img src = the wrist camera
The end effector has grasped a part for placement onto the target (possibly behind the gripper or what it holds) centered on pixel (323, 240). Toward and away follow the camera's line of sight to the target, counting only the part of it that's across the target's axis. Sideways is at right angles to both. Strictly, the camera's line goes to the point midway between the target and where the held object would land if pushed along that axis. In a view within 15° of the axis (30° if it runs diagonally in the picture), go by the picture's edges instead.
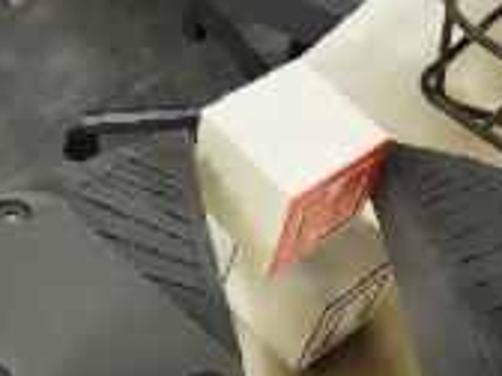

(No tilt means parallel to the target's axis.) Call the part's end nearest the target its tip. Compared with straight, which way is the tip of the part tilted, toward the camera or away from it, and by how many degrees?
Away from the camera, 4°
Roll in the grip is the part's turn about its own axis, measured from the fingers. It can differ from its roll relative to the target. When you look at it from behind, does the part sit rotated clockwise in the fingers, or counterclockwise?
counterclockwise
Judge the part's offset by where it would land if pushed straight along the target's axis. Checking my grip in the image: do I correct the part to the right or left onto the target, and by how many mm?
Right, 14.2 mm
